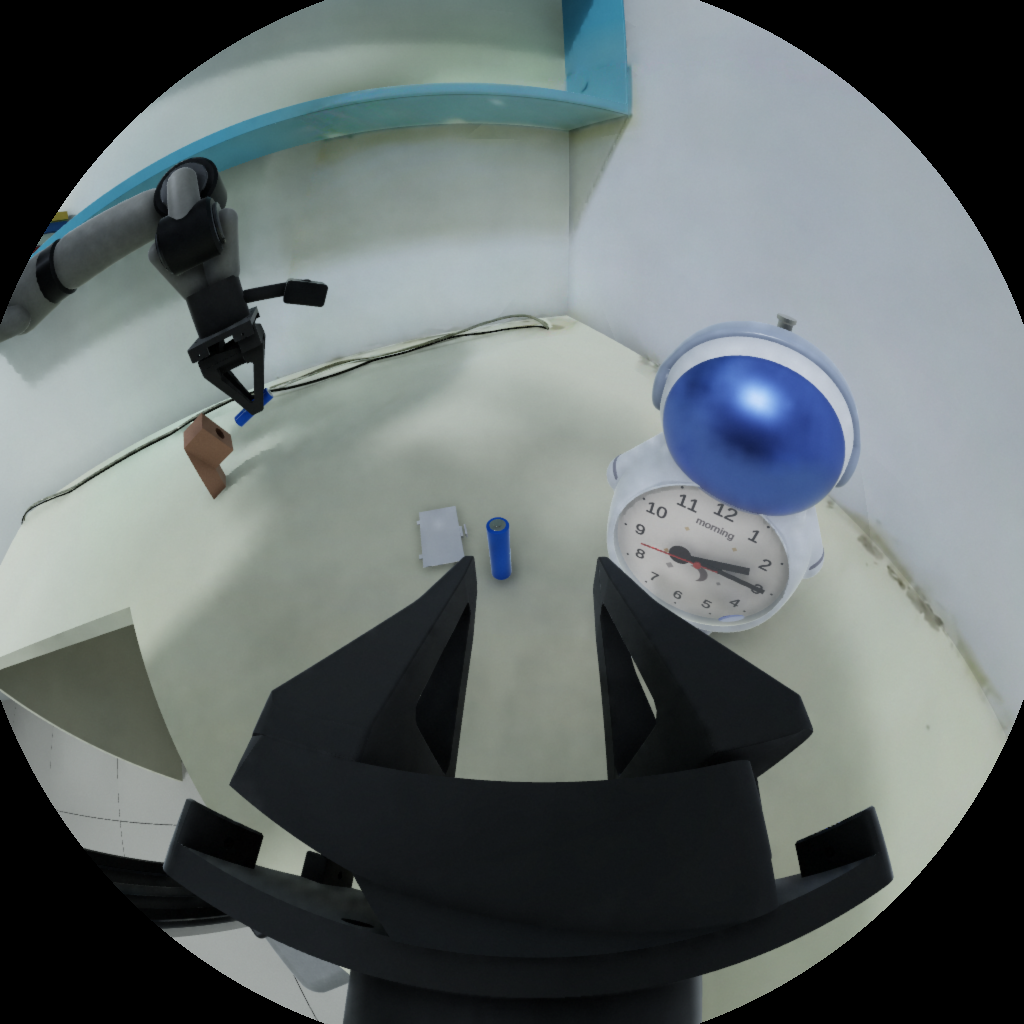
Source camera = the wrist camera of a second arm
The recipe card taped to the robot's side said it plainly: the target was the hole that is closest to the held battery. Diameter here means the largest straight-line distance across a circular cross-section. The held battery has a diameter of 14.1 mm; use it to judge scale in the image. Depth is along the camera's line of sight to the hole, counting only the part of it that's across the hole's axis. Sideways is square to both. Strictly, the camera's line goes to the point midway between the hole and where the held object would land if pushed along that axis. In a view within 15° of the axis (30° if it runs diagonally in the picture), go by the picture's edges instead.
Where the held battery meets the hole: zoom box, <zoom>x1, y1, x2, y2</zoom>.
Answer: <zoom>190, 360, 290, 460</zoom>
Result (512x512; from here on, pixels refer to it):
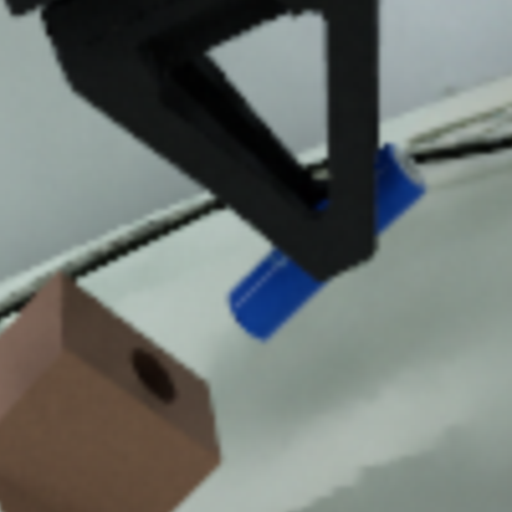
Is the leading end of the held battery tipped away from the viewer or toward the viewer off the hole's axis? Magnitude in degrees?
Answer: 0°
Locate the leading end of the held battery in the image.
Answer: [245, 319]
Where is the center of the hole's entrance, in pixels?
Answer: [153, 375]
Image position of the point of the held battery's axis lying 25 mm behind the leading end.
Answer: [326, 241]
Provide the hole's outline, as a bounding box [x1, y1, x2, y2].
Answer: [130, 348, 176, 402]
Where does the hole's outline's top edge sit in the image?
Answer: [132, 350]
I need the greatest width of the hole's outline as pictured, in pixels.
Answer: 66
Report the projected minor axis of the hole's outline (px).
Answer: 26
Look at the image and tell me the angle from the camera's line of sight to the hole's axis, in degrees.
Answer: 67
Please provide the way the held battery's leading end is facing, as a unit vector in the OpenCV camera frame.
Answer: [-0.79, 0.60, -0.09]
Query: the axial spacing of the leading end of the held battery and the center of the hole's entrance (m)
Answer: 0.0256
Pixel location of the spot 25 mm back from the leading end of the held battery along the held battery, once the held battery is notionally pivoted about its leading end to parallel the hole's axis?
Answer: [326, 242]
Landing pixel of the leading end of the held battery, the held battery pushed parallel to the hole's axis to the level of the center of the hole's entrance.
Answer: [167, 396]
